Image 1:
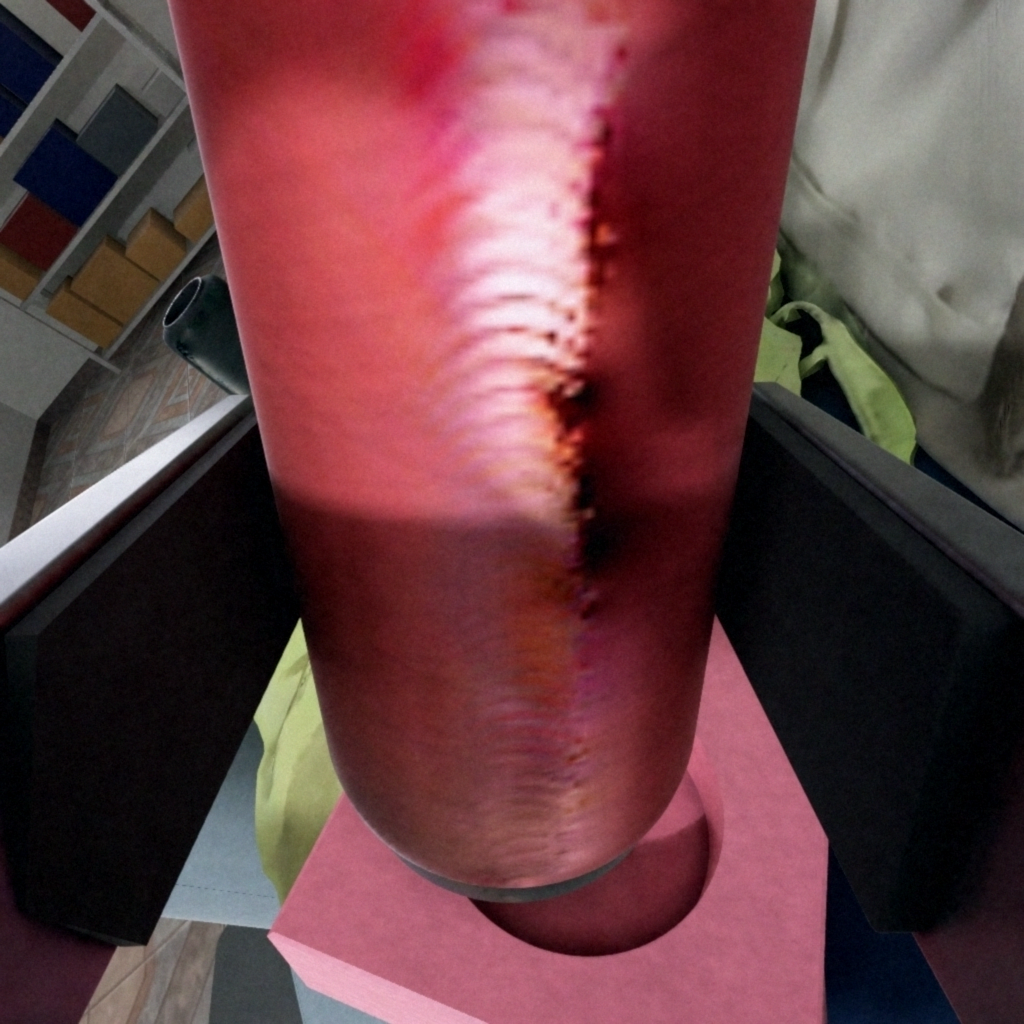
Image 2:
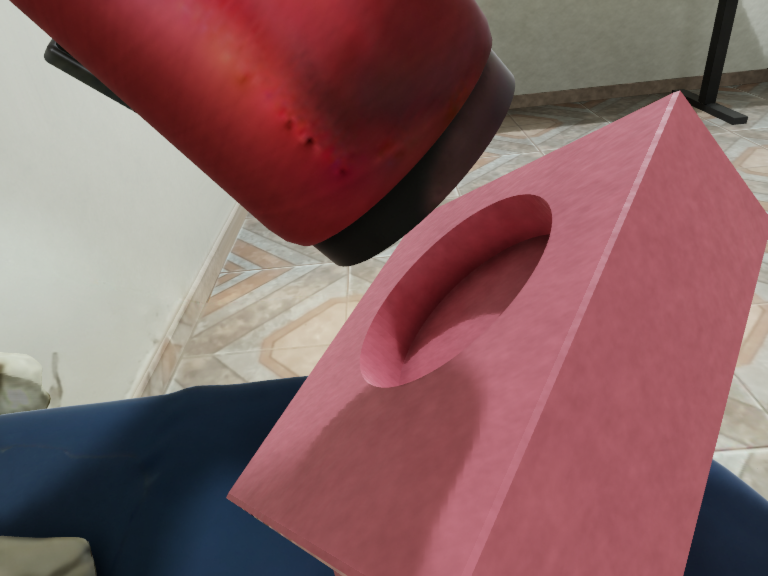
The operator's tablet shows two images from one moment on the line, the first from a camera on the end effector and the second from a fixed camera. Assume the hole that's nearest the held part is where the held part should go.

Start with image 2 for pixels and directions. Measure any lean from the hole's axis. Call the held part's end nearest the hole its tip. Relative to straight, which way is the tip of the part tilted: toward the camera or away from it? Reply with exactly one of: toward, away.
away
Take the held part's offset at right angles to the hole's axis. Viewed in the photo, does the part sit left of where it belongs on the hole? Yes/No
No
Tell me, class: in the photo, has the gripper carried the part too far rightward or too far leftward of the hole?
It has carried it too far rightward.
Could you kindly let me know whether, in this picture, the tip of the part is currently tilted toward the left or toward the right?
The tip is tilted toward the right.
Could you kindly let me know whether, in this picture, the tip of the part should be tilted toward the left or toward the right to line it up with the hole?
The tip should be tilted toward the left.
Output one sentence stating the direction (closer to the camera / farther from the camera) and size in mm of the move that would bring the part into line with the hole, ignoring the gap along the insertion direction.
Move it 5 mm farther from the camera.
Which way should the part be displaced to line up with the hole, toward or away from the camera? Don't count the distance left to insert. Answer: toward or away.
away
